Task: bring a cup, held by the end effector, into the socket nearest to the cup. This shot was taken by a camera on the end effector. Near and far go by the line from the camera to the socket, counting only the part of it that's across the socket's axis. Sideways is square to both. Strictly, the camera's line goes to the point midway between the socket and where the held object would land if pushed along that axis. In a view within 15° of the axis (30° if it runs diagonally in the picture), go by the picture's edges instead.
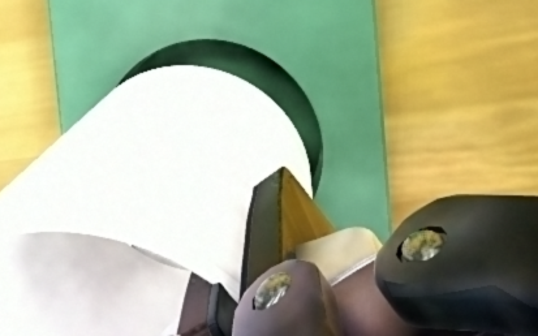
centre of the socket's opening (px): (207, 150)
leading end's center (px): (192, 173)
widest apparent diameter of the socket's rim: 227 px
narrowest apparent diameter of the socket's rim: 216 px
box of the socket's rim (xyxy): [99, 39, 323, 260]
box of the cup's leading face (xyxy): [82, 64, 310, 273]
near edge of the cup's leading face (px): (243, 77)
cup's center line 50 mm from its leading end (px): (146, 290)
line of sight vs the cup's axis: 30°
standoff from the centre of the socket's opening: 15.7 mm
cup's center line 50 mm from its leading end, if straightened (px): (153, 247)
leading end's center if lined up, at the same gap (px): (200, 165)
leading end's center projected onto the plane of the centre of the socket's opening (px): (200, 157)
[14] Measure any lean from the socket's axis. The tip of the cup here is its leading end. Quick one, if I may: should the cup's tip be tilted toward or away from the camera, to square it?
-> Away
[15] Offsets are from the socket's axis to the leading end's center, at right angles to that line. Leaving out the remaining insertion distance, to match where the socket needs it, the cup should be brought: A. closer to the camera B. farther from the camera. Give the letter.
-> A
